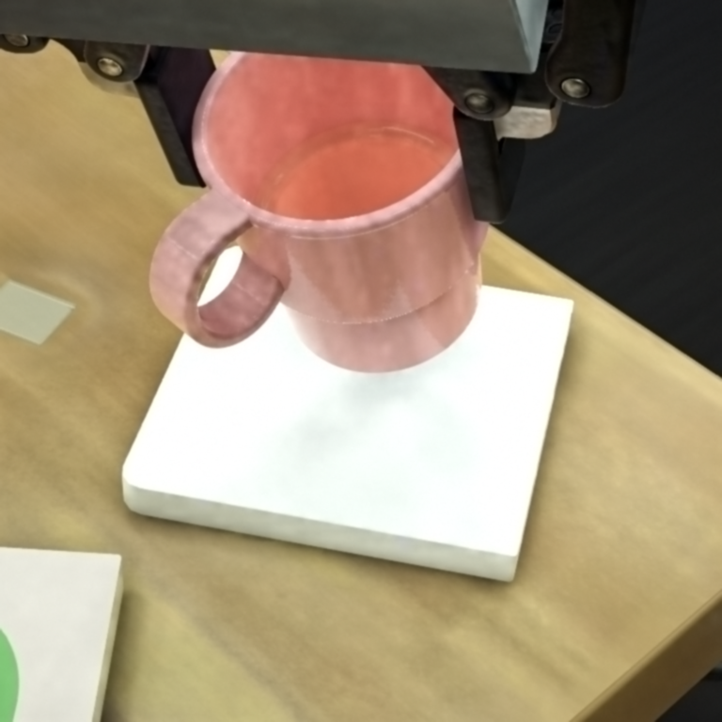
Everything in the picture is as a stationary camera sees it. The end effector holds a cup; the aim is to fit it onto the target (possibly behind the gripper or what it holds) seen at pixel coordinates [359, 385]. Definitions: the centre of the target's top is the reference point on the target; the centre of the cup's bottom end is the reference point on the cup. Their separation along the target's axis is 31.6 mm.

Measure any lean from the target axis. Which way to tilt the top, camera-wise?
Away from the camera.

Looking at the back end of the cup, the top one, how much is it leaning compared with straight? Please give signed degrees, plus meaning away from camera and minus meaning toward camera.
-13.3°

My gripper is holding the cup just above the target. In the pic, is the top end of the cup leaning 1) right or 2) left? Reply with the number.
2

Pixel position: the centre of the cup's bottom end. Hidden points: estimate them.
(384, 292)

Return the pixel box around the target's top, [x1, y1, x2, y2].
[115, 236, 574, 563]

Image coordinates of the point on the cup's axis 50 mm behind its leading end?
(349, 159)

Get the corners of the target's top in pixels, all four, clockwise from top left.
(221, 236), (574, 300), (523, 563), (115, 481)

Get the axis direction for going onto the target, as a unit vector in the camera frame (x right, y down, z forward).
[-0.05, 0.71, 0.70]

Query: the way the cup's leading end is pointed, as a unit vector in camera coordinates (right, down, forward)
[0.16, 0.54, 0.83]

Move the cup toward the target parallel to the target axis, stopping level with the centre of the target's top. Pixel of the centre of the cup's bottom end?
(376, 386)

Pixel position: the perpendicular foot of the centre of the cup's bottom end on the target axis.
(365, 292)
